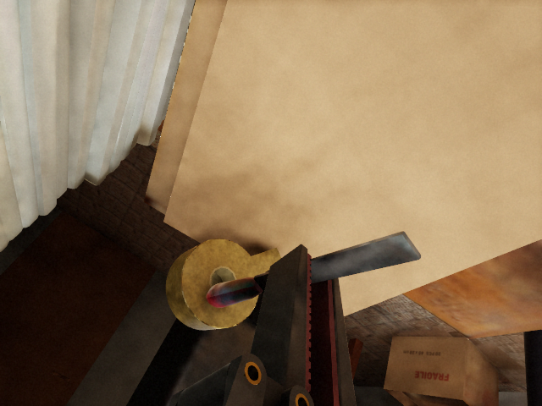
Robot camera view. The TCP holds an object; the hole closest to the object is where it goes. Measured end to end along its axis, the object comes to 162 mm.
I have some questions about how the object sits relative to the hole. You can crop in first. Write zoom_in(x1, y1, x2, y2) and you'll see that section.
zoom_in(180, 240, 280, 340)
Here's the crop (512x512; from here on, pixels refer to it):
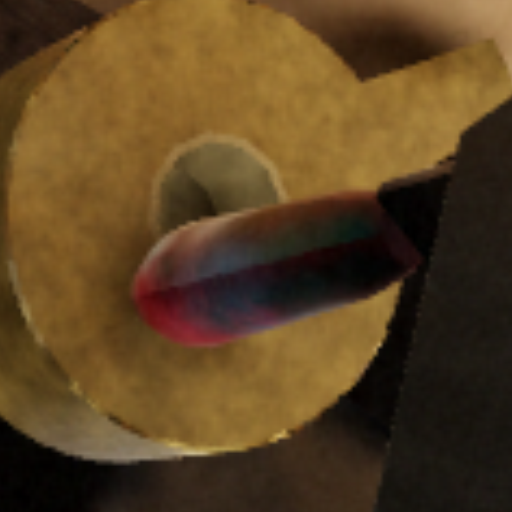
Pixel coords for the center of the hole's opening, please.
[220, 211]
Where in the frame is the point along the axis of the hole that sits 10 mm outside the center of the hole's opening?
[254, 201]
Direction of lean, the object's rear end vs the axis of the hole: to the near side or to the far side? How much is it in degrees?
Far side, 1.0°
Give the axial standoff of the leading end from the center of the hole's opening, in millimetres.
1.1 mm
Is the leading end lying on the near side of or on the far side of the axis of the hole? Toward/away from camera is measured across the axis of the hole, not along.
Near side
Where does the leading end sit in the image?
[163, 294]
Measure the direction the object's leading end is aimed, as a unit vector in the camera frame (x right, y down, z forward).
[-0.59, 0.32, 0.74]
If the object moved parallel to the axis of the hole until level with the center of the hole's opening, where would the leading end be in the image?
[159, 295]
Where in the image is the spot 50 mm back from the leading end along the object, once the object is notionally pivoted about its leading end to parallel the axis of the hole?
[353, 246]
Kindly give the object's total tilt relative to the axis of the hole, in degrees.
1.0°
